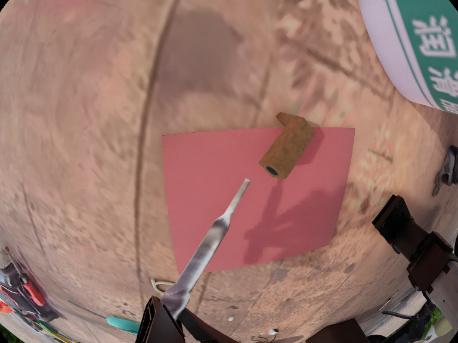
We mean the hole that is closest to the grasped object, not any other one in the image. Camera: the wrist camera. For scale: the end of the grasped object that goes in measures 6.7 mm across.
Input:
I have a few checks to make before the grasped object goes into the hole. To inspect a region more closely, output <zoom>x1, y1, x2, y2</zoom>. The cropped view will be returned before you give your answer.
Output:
<zoom>210, 120, 310, 220</zoom>
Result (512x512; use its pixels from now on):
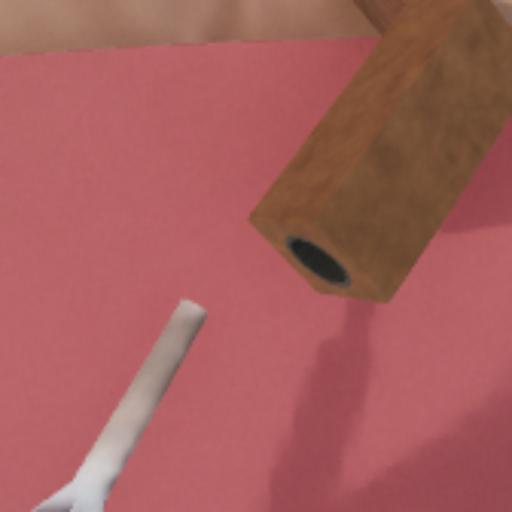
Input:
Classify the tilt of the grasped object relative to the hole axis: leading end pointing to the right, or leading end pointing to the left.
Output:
left
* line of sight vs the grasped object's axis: 78 degrees
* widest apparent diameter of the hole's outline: 67 px
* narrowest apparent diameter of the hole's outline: 21 px
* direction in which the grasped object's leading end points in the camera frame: [0.50, -0.84, 0.19]
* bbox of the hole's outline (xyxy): [290, 239, 345, 283]
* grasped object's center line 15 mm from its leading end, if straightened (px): [126, 396]
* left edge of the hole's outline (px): [291, 241]
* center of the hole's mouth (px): [318, 261]
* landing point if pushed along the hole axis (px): [261, 219]
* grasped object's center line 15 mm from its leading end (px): [139, 404]
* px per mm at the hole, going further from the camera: 2.4
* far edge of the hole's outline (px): [310, 269]
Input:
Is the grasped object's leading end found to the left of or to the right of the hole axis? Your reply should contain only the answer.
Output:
left
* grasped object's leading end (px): [195, 306]
